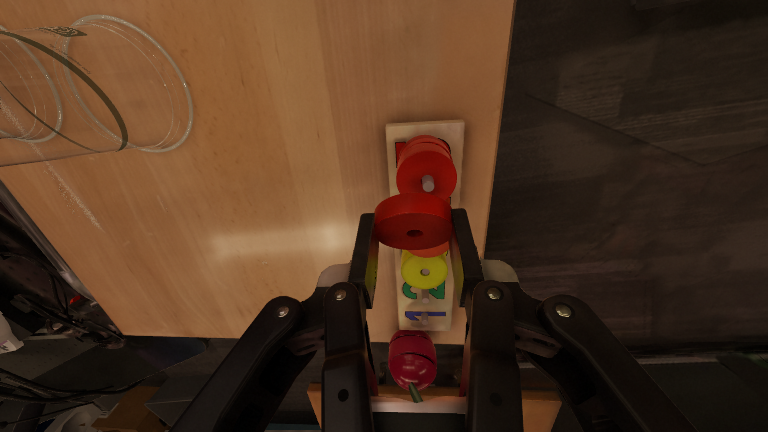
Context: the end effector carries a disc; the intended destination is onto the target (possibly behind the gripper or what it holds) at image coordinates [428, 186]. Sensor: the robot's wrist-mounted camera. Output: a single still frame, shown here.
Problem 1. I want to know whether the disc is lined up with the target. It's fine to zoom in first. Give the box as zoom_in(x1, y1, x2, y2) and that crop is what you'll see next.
zoom_in(350, 160, 470, 280)
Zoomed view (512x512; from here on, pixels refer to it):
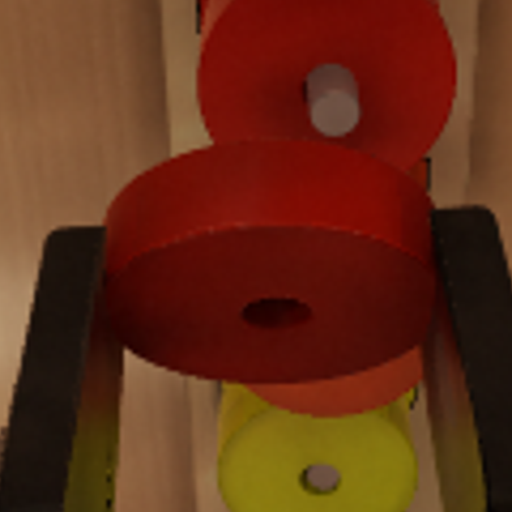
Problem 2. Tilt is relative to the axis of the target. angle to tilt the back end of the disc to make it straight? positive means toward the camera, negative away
+30°
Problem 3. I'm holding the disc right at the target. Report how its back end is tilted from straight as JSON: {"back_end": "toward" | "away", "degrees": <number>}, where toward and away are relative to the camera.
{"back_end": "away", "degrees": 30}
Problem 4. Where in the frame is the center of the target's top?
(335, 115)
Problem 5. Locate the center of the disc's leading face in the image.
(268, 233)
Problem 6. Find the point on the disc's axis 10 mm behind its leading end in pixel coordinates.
(270, 313)
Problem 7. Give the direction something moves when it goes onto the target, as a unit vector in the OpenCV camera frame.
[0.08, -0.49, 0.87]
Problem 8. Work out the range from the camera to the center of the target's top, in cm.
16.2 cm
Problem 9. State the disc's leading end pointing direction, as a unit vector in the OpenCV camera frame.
[0.03, -0.86, 0.51]
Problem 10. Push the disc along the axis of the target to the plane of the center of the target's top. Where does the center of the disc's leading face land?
(266, 114)
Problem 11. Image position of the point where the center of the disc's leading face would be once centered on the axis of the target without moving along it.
(353, 235)
